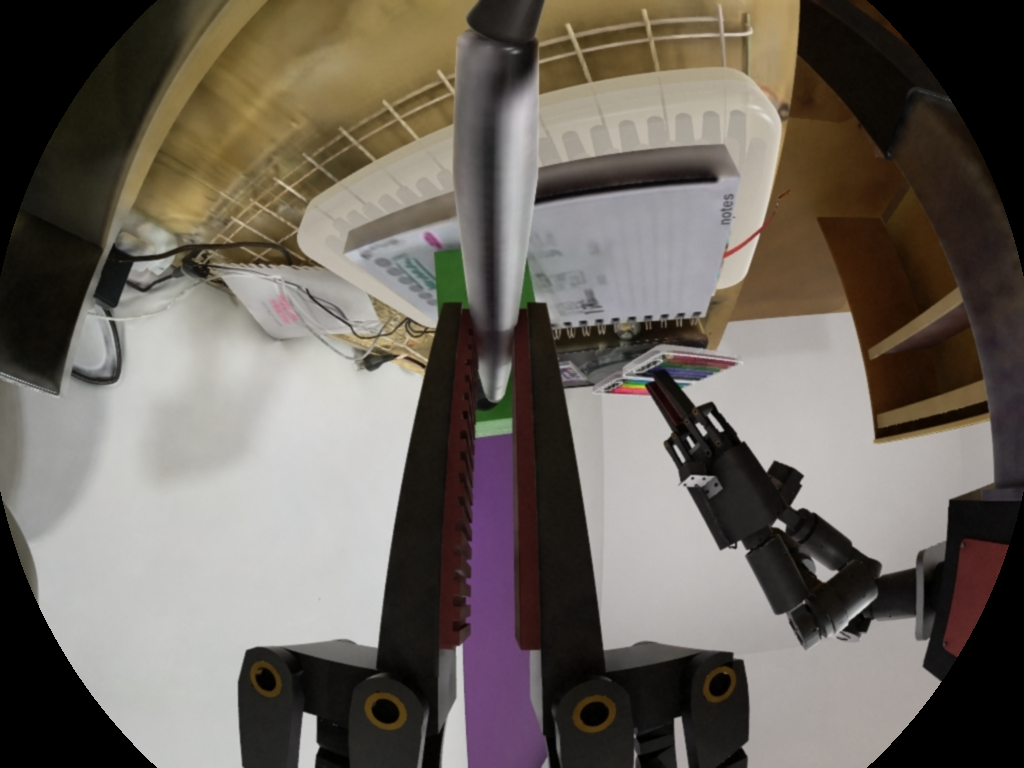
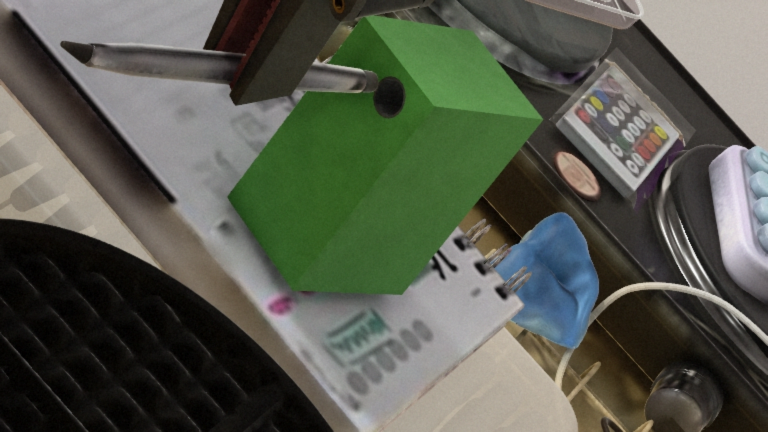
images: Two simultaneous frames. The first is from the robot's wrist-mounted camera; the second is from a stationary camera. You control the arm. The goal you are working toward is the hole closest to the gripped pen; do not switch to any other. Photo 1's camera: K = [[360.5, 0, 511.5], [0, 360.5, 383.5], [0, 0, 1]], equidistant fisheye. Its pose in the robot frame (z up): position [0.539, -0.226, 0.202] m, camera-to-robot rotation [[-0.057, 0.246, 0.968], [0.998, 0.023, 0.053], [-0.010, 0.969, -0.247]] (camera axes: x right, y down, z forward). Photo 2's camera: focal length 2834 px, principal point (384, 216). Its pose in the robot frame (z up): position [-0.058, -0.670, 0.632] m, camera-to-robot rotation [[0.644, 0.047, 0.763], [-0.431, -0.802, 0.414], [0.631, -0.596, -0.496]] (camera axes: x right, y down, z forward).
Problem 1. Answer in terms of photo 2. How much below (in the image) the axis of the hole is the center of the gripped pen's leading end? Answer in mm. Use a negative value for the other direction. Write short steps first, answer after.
Leading end at (371, 82), hole at (389, 97)
Gap along the axis ≈ 7.8 mm
Pushed straight in, it lands at (386, 83)
Its miss has a component of 12.9 px toward the top of the picture
Scale that way ≈ 2.87 px/mm
Offset = 12.9 / 2.87 = 4.5 mm
=> -4.5
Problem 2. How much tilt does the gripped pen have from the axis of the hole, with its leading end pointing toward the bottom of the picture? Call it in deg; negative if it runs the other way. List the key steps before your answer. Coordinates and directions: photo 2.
Leading end at (371, 82)
50 mm back along its center line: (273, 72)
If it were straight, that would be at (274, 69)
The difference has a component of 3.3 px toward the bottom of the picture
At about 3.01 px/mm, that's 3.3 / 3.01 = 1.1 mm
Its rear end leans asin(1.1 / 50) = 1° that way, so its leading end points toward the top of the picture
=> -1
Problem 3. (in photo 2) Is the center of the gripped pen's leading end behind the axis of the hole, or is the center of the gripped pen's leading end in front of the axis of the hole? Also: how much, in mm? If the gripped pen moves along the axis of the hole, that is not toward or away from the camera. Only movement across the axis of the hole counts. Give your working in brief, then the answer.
Photo 2: leading end at (371, 82), hole at (389, 97)
Photo 1: leading end at (494, 394), hole at (483, 394)
Let g be the gap along the axis, d the offset away from photo 2's camera, and s the offset downward in photo 2
s ≈ -4.5 mm
In photo 2 it looks 6.7 mm out along the axis: 0.65 g + 0.76 d = 6.7
In photo 1 it looks 4.5 mm across the axis (right is positive): 0.77 d - 0.64 s = 4.5
Solving: g = 7.8 mm, d = 2.1 mm
=> 2.1 mm behind
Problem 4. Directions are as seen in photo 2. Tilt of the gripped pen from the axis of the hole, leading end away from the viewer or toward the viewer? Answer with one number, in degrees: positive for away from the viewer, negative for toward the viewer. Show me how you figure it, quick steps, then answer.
If it were straight, the gripped pen would be seen about 41° from end-on
It's seen about 41° from end-on
Its rear end leans 41 - 41 = 0°
=> 0
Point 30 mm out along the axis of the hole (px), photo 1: (482, 376)
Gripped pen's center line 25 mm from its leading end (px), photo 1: (494, 377)
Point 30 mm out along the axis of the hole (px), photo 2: (332, 90)
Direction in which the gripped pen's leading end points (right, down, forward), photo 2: [0.65, 0.03, 0.76]
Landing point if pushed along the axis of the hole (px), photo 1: (494, 398)
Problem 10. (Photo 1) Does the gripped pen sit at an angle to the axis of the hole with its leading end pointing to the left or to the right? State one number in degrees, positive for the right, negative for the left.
1
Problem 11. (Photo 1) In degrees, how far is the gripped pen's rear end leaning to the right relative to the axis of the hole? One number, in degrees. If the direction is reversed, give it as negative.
-1
